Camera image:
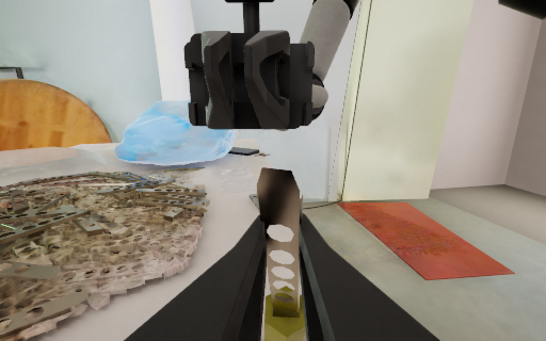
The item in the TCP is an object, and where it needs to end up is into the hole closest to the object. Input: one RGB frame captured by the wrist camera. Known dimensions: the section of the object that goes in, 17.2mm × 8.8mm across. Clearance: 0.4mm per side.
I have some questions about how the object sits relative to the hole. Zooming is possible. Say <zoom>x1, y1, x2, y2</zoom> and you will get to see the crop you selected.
<zoom>220, 220, 330, 330</zoom>
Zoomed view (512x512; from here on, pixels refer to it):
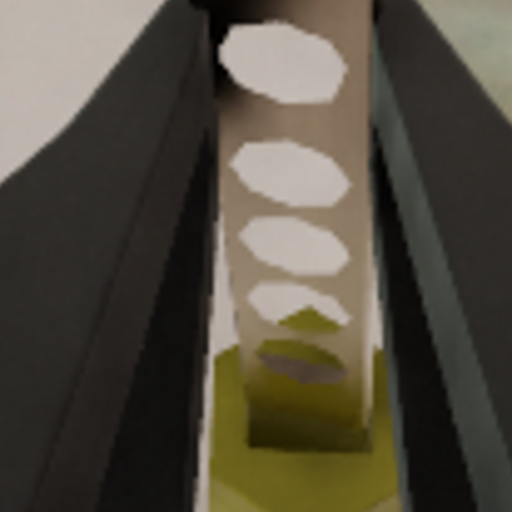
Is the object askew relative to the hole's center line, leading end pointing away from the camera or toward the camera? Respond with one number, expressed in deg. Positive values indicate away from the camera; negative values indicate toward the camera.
0
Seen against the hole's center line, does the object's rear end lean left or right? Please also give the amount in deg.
Left, 5°
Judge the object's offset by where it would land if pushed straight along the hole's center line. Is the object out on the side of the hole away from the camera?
Yes
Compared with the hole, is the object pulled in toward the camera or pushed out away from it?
Pushed out
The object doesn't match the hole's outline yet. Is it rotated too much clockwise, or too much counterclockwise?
It's rotated too much clockwise.
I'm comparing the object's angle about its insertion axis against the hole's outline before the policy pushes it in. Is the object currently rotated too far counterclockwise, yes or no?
No.
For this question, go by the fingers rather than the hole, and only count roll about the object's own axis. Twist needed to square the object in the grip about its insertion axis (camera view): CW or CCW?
CCW
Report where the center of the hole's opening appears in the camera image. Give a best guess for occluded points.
[309, 415]
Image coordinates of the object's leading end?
[310, 391]
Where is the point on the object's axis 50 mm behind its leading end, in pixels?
[303, 198]
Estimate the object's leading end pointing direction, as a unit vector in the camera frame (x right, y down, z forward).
[0.05, 0.78, 0.63]
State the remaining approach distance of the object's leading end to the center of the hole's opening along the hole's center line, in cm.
0.35 cm
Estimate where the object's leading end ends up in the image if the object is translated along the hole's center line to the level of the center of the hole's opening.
[308, 401]
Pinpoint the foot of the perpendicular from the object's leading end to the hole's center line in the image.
[311, 405]
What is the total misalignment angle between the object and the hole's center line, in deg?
5°
